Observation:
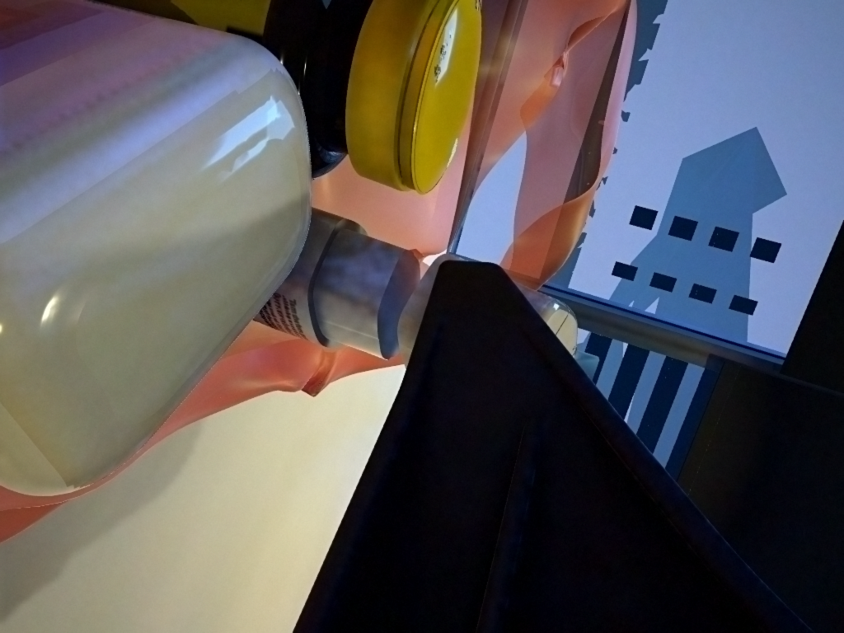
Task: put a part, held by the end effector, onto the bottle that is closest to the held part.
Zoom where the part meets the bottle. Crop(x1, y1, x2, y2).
crop(290, 200, 510, 420)
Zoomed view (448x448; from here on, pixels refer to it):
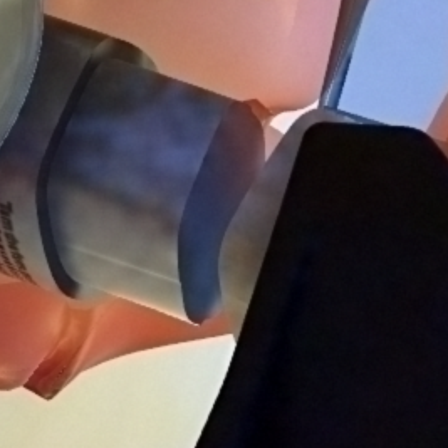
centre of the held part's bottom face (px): [319, 257]
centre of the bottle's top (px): [225, 220]
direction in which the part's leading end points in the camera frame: [-0.80, -0.39, 0.46]
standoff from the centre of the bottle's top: 12.5 mm
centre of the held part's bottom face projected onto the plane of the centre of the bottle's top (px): [220, 223]
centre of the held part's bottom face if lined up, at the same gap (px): [322, 253]
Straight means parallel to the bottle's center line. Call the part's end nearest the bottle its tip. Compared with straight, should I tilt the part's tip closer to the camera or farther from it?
Closer to the camera.
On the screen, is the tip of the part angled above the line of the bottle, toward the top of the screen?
Yes
